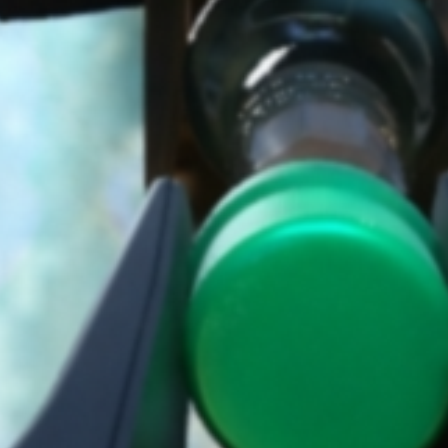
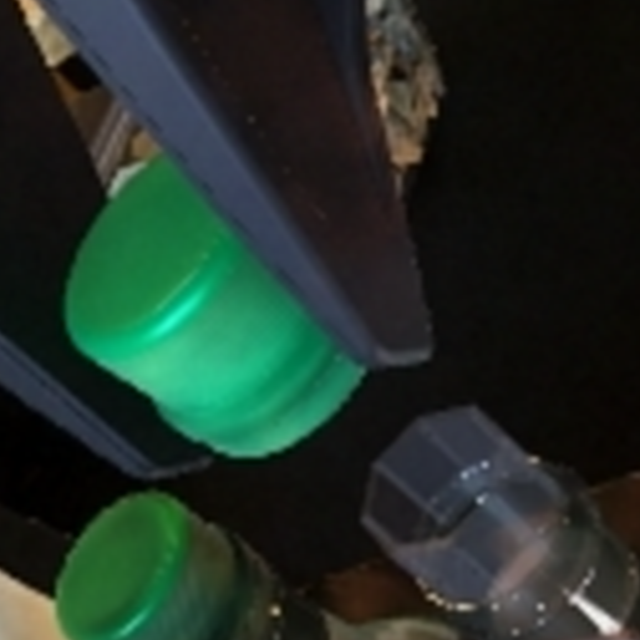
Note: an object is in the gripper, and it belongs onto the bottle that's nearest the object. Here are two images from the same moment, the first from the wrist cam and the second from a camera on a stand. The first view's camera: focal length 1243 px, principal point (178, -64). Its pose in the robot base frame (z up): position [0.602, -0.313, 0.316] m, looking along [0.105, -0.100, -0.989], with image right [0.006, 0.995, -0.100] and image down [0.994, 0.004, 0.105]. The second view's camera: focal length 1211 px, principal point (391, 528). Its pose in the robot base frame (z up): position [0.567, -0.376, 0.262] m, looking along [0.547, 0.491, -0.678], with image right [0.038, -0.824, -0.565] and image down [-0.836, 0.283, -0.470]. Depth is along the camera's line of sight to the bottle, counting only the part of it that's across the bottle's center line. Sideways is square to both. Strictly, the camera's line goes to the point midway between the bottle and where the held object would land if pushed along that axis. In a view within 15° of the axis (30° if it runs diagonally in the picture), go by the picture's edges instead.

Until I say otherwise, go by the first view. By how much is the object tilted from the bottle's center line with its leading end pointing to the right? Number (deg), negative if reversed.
-2

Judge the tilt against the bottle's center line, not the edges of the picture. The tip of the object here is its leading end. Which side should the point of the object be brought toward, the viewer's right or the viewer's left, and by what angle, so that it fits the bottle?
The viewer's right, 2°

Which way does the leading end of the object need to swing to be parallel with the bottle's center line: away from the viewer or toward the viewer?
toward

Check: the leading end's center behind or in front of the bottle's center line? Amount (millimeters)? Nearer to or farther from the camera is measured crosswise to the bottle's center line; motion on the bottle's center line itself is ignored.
1.5 mm in front

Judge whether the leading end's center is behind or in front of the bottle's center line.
in front
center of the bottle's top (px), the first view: (321, 207)
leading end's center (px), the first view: (315, 283)
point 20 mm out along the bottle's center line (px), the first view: (324, 266)
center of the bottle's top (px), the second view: (431, 479)
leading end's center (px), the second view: (289, 349)
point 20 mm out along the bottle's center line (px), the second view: (331, 387)
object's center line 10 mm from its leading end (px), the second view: (223, 294)
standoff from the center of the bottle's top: 28.5 mm
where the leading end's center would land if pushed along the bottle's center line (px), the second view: (439, 486)
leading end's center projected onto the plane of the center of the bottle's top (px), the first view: (313, 195)

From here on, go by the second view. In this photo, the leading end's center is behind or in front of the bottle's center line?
in front

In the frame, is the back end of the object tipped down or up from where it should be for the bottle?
down
